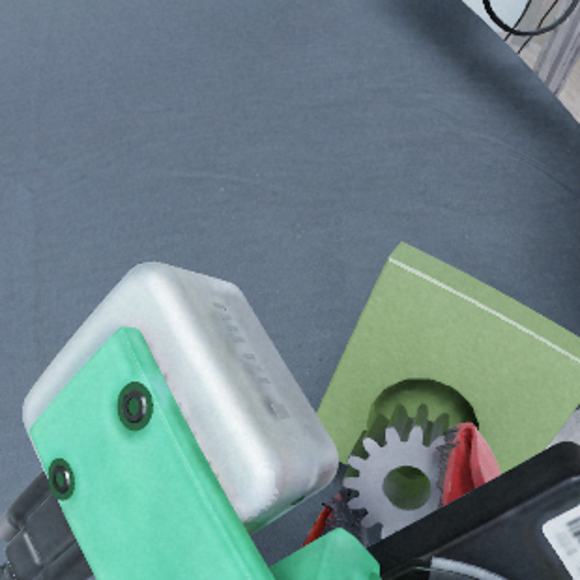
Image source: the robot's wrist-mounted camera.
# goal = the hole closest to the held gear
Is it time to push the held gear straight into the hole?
No. Swing the held gear's tail end 12° away from the camera, pivoting on its leading end. Move the held gear 0.0030 m towards the camera. Then push it straight in.
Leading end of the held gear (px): [414, 459]
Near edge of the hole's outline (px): [434, 379]
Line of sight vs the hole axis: 31°
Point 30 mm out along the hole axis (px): [411, 473]
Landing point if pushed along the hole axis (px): [420, 435]
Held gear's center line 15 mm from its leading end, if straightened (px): [408, 483]
